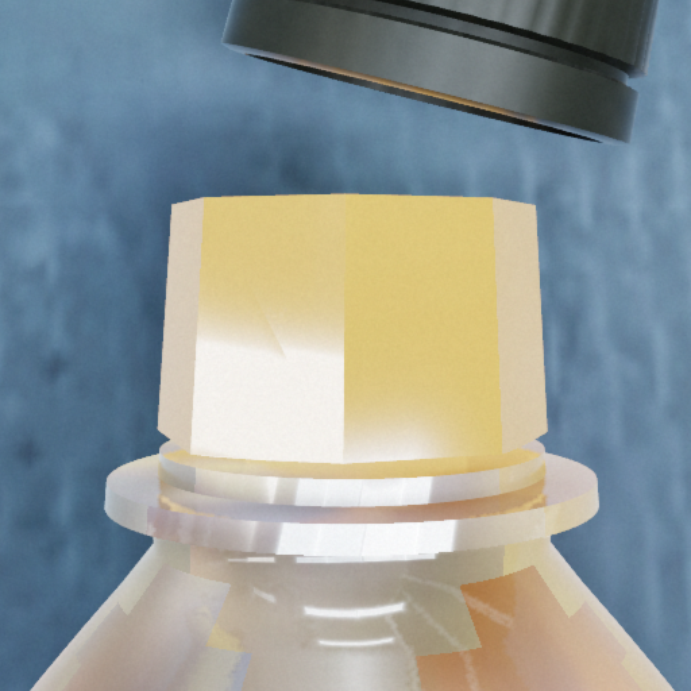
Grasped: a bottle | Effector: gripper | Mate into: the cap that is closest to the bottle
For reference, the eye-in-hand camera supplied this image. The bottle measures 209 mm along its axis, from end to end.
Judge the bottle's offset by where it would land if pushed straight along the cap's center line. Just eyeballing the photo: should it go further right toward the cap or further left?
It should go further right.

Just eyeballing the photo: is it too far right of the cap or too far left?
It's too far left.

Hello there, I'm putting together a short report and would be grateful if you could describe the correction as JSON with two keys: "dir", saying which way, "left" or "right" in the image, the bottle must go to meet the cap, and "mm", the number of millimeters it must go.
{"dir": "right", "mm": 2.9}

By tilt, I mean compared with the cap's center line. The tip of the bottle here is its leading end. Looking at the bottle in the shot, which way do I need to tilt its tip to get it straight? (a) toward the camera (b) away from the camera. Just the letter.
a

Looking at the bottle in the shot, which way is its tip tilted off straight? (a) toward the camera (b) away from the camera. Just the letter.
b

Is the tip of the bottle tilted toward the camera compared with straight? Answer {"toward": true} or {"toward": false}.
{"toward": false}

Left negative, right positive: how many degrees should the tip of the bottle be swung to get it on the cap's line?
14°

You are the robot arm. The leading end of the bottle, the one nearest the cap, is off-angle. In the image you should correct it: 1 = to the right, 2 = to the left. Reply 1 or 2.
1
